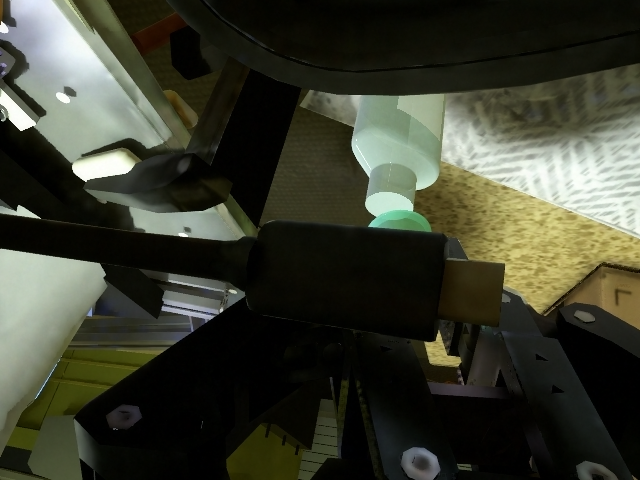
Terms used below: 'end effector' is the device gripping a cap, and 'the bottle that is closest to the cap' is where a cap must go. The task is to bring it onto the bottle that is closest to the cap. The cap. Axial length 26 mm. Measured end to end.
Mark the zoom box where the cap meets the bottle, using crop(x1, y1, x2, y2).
crop(340, 160, 470, 290)
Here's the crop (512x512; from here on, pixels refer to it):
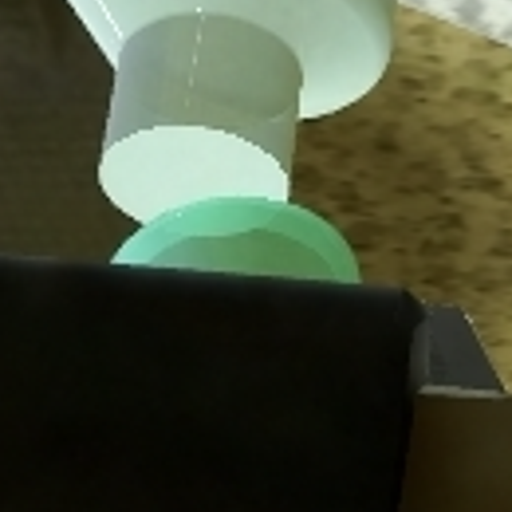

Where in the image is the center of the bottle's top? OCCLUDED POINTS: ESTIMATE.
[193, 183]

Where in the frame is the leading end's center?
[229, 291]

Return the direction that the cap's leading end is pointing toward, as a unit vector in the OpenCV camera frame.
[0.03, -0.69, 0.73]

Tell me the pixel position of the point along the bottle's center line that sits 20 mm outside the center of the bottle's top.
[165, 368]

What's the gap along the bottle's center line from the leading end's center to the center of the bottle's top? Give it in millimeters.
13.1 mm

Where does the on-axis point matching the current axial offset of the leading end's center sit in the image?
[175, 302]

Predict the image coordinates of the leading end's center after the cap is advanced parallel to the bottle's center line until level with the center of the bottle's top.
[245, 170]

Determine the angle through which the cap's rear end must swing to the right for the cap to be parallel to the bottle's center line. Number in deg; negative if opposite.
-10

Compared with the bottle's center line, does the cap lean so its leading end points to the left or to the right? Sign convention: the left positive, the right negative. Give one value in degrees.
10

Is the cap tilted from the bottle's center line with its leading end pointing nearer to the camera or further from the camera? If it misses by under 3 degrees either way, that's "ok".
Further

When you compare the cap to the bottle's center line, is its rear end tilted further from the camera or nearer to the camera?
Nearer

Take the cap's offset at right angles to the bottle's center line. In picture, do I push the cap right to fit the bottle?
No

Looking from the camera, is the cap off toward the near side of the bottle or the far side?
Near side

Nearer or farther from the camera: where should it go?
farther

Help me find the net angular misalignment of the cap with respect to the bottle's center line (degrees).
19 degrees
